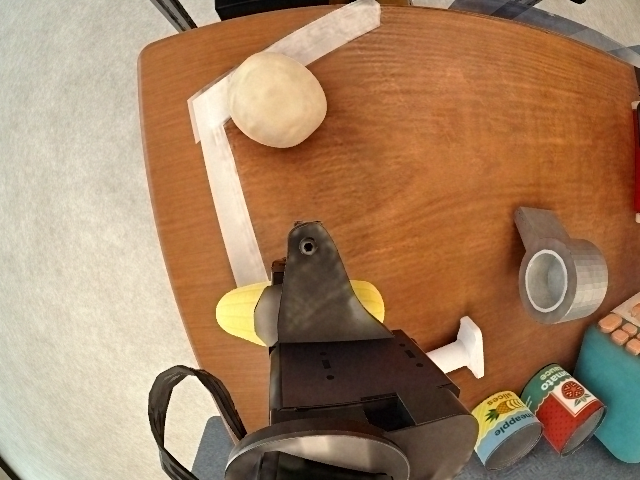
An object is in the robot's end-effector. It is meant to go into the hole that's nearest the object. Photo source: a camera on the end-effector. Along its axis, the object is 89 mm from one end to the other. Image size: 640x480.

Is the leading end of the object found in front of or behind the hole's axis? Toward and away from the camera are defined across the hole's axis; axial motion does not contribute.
Behind

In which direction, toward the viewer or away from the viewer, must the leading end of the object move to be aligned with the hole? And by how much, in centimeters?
0.7 cm toward

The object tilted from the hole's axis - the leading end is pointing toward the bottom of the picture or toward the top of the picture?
Up

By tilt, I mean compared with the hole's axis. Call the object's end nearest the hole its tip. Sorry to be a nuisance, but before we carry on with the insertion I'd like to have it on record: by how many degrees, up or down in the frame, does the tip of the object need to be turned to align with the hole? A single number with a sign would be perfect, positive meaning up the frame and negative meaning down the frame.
-3°

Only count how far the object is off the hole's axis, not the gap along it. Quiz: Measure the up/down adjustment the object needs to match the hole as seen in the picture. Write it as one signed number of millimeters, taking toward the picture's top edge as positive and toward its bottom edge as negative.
+11 mm

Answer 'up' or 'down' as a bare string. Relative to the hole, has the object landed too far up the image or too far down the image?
down

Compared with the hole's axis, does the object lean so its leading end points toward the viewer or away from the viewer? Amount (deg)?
11° toward

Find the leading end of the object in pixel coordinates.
(384, 309)

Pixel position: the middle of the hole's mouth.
(545, 281)

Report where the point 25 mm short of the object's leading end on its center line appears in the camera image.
(333, 312)

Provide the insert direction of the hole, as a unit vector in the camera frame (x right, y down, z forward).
[1.00, 0.03, 0.07]

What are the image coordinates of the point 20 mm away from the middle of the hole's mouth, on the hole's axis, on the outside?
(523, 282)

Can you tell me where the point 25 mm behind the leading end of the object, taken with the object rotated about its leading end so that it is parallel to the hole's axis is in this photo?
(334, 310)

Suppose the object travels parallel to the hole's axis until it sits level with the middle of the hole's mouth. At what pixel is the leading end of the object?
(537, 298)

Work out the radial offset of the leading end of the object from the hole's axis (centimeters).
1.3
